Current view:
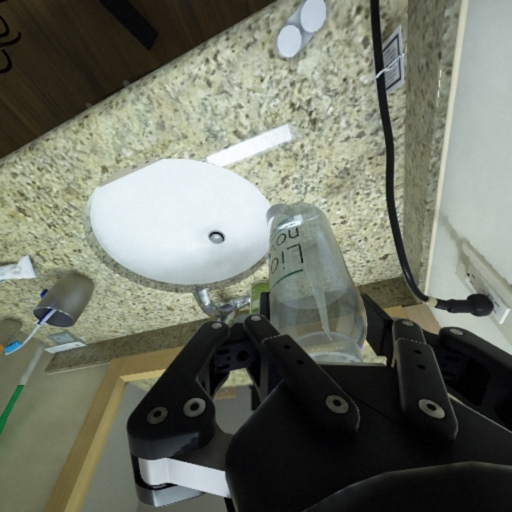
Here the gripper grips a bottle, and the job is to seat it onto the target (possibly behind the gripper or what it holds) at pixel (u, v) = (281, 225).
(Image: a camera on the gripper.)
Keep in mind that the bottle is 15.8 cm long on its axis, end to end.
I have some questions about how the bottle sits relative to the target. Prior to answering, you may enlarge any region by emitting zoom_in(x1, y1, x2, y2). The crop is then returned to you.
zoom_in(180, 150, 430, 400)
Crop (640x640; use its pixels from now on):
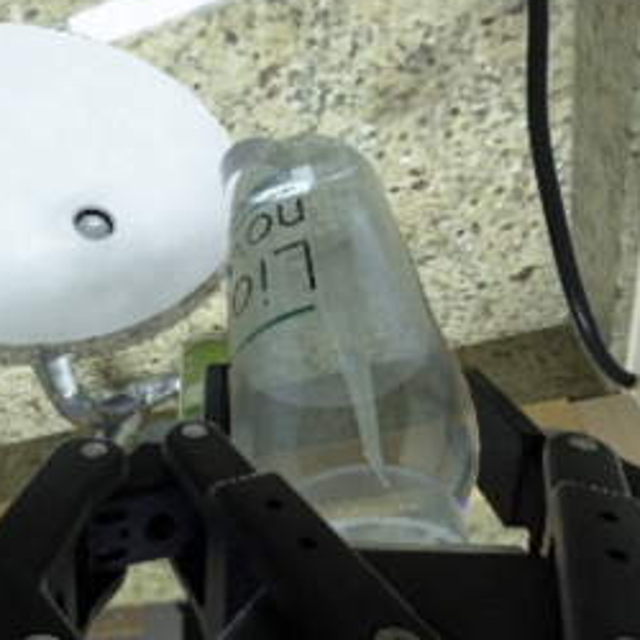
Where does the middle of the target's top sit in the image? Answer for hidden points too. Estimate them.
(260, 193)
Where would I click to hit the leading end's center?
(303, 196)
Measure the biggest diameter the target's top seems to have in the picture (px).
73
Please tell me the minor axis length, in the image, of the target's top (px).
58
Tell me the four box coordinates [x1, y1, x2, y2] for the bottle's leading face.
[233, 132, 376, 253]
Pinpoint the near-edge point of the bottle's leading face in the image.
(296, 132)
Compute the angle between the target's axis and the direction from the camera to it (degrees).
37
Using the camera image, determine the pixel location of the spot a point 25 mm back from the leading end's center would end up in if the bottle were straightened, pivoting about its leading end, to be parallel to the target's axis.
(311, 239)
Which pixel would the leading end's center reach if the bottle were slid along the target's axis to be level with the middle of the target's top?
(294, 145)
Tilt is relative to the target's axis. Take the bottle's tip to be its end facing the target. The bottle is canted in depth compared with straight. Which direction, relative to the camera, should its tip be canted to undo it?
Toward the camera
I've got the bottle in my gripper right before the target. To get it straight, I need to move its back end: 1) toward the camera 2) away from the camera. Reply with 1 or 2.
2
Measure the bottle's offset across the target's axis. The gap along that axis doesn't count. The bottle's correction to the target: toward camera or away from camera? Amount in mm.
Away from camera, 23 mm.
